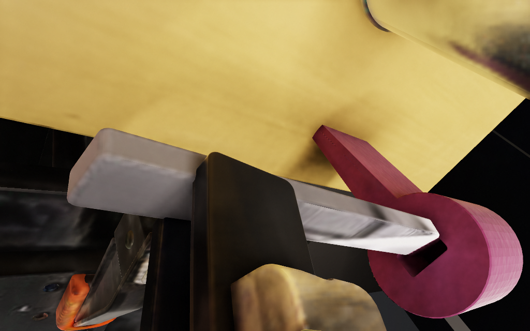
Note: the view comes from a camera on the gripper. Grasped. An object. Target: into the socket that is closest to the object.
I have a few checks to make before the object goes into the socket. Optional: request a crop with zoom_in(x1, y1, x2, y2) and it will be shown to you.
zoom_in(330, 140, 500, 310)
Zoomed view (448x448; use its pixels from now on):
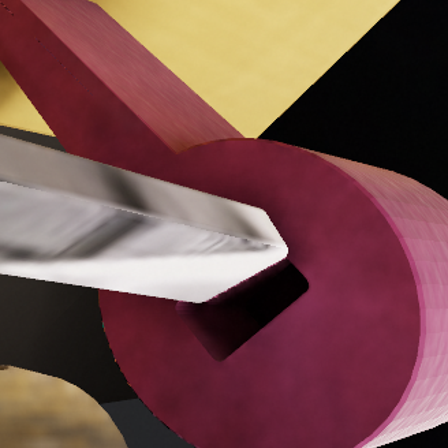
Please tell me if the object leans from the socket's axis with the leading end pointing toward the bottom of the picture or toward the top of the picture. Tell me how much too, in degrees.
Down, 5 deg
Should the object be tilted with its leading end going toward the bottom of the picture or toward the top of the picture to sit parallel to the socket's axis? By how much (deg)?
Up, 5 deg
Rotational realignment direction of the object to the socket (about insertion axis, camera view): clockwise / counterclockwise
counterclockwise
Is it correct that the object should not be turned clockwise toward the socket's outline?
Yes
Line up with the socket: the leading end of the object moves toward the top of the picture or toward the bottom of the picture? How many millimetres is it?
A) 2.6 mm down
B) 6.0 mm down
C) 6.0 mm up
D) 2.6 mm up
B
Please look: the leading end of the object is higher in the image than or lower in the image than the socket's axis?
Higher
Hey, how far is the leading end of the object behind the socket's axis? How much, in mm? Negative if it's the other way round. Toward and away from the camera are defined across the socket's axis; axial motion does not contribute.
-1.2
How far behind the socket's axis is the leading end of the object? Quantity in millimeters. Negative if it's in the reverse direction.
-1.2
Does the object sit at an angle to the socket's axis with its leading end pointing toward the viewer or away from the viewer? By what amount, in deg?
Toward, 2 deg
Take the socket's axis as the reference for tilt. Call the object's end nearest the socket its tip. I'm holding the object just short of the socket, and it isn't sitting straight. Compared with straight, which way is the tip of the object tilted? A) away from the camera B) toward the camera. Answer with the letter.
B
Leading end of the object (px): (236, 256)
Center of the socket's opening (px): (238, 297)
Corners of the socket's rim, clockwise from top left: (172, 307), (259, 228), (313, 285), (218, 365)
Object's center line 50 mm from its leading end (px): (30, 211)
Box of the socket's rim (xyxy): [172, 228, 313, 365]
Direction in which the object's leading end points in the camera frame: [0.76, 0.24, 0.61]
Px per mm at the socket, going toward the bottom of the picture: 6.8
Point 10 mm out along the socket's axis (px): (208, 297)
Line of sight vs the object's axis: 26 deg
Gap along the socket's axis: 2.5 mm
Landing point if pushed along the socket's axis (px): (243, 257)
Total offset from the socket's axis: 6.1 mm
